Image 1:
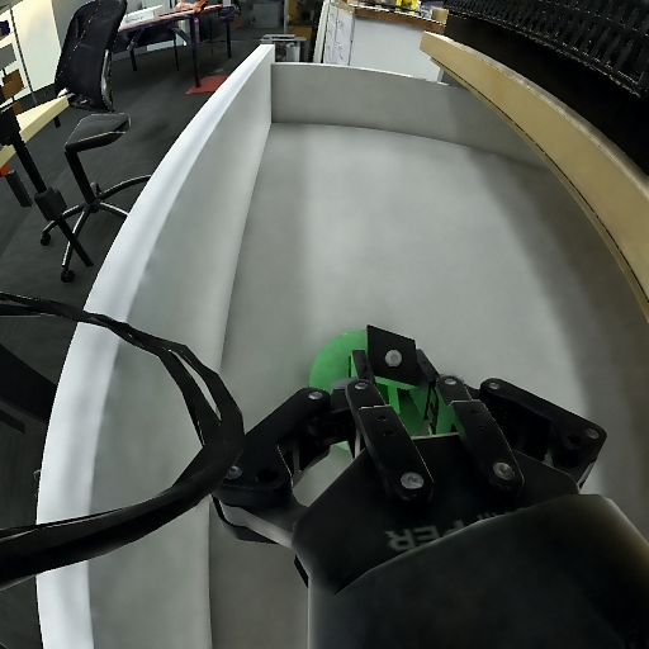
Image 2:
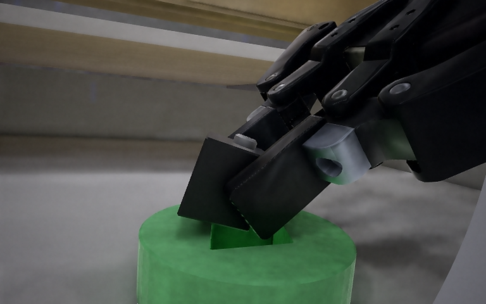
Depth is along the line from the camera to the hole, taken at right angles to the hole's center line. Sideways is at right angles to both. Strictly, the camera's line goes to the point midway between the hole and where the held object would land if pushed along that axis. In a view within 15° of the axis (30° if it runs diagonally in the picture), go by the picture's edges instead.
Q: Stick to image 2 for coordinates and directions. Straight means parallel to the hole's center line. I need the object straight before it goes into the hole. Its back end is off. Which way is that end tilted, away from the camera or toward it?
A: Away from the camera.
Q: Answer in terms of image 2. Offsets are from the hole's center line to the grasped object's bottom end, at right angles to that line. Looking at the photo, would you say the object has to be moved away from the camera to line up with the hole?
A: No
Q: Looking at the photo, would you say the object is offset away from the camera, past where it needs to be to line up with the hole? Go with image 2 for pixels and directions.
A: Yes
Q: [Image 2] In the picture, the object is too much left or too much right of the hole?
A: Too much left
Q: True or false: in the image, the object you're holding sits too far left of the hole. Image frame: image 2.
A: True
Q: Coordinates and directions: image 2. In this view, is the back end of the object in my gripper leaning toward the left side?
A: No
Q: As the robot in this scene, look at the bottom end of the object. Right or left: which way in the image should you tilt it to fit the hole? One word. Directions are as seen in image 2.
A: right
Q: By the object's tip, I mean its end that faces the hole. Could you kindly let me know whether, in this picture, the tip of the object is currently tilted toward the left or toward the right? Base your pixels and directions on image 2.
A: The tip is tilted toward the left.
